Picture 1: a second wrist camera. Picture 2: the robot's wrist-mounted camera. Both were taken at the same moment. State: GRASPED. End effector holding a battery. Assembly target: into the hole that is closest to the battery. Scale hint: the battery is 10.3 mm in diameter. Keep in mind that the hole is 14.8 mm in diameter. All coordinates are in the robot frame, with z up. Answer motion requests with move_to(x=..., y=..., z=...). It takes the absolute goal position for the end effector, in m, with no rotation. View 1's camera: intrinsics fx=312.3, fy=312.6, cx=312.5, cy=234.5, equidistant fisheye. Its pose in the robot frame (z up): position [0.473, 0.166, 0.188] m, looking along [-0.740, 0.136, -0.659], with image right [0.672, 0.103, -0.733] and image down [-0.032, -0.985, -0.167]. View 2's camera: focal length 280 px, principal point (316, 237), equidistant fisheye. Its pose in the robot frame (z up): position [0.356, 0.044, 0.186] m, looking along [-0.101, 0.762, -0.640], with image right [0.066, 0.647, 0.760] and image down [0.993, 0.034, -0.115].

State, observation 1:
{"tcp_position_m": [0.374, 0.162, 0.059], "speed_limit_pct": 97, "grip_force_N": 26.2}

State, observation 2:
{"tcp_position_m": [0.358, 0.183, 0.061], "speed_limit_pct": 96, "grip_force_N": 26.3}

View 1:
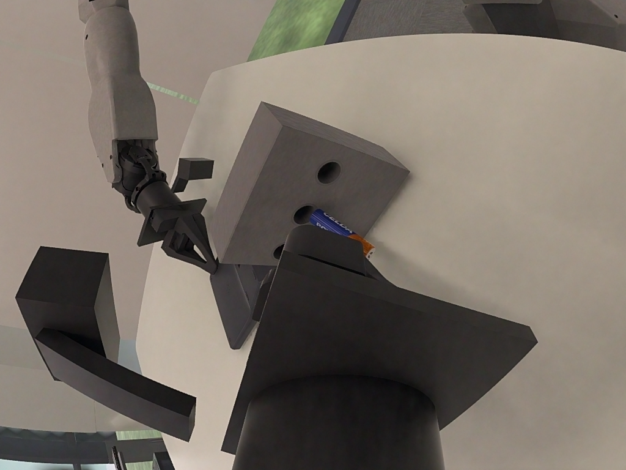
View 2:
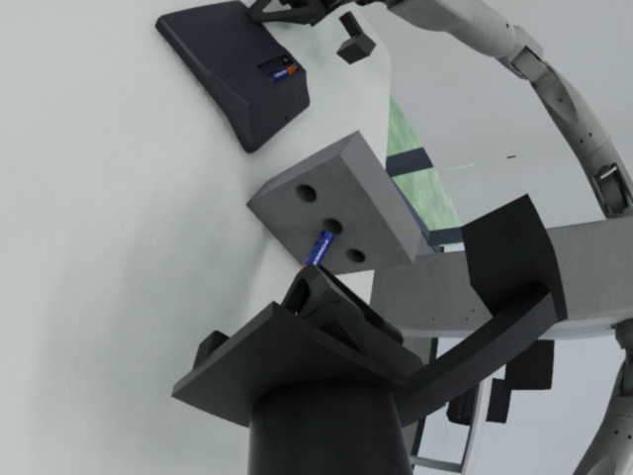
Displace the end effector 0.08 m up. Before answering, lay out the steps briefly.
Now at [0.358, 0.183, 0.061]
Move by [0.000, 0.000, 0.080]
x: 0.358 + 0.000 = 0.358
y: 0.183 + 0.000 = 0.183
z: 0.061 + 0.080 = 0.141
=> move_to(x=0.358, y=0.183, z=0.141)
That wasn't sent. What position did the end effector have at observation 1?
[0.374, 0.162, 0.059]
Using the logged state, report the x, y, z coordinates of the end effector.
[0.358, 0.183, 0.061]
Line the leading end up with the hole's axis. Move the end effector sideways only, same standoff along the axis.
move_to(x=0.356, y=0.181, z=0.065)
